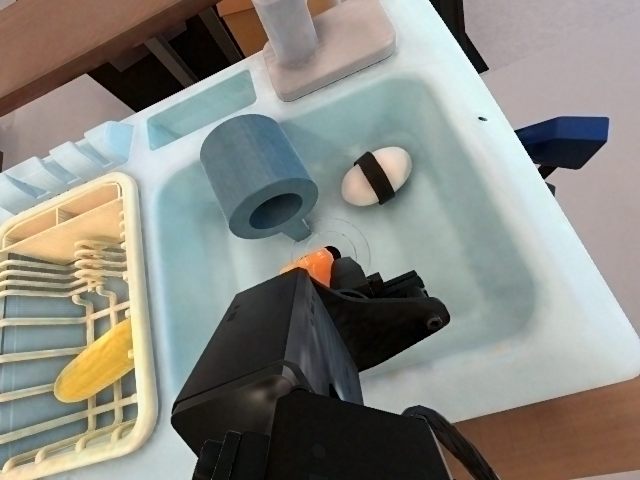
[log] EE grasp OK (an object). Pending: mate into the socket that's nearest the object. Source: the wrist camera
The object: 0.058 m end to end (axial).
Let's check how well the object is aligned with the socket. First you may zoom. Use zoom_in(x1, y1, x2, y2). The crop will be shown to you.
zoom_in(220, 160, 350, 290)
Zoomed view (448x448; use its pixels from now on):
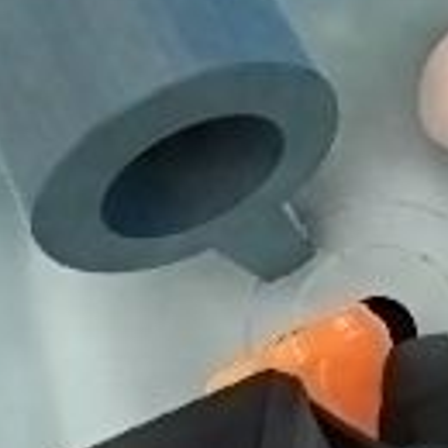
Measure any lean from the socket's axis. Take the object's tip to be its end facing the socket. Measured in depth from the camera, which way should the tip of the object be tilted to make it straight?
Away from the camera
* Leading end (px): (282, 339)
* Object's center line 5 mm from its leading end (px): (296, 366)
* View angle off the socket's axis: 61°
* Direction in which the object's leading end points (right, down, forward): [-0.47, -0.88, 0.07]
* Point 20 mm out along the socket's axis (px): (243, 272)
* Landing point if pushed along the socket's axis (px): (200, 183)
